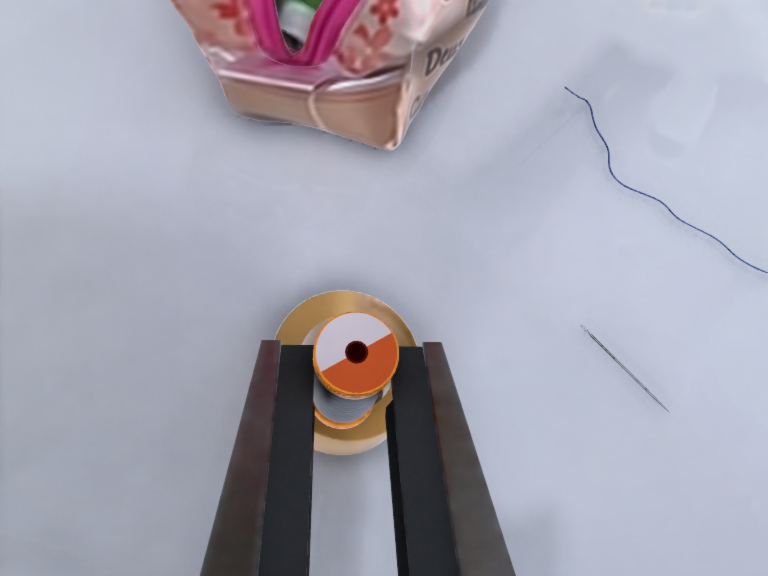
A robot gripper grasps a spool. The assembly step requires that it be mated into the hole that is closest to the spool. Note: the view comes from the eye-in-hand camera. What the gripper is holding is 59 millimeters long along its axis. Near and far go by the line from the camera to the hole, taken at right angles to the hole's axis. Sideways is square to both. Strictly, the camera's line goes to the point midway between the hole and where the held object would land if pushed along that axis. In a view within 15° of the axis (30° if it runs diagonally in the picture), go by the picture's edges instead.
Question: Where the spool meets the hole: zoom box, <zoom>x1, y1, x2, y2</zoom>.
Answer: <zoom>180, 220, 520, 560</zoom>
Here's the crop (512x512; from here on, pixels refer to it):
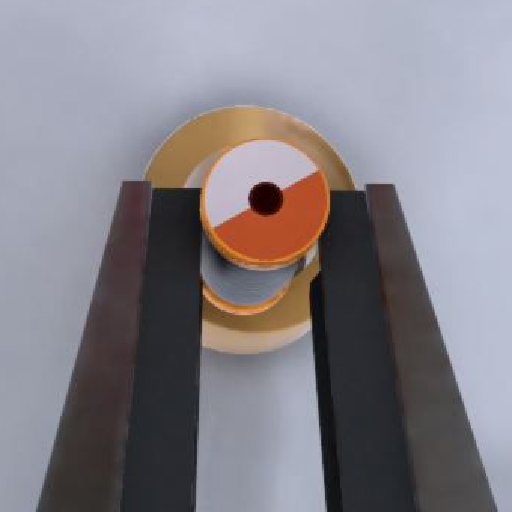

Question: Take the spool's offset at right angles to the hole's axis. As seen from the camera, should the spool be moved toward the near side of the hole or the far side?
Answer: far

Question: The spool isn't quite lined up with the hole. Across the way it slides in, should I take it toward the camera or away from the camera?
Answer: away

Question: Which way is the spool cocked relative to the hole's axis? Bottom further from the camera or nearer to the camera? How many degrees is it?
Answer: Further, 6 deg

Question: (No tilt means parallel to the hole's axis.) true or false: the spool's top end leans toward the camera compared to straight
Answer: true

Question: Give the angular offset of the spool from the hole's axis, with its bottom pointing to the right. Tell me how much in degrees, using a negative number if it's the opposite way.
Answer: 1

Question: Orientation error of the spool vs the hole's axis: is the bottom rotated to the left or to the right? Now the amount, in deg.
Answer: Right, 1 deg
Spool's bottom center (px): [243, 265]
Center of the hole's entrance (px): [251, 215]
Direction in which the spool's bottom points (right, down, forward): [-0.10, 0.28, 0.96]
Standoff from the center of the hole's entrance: 10 mm
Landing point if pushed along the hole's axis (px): [237, 279]
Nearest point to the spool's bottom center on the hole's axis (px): [257, 199]
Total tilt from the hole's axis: 7 deg
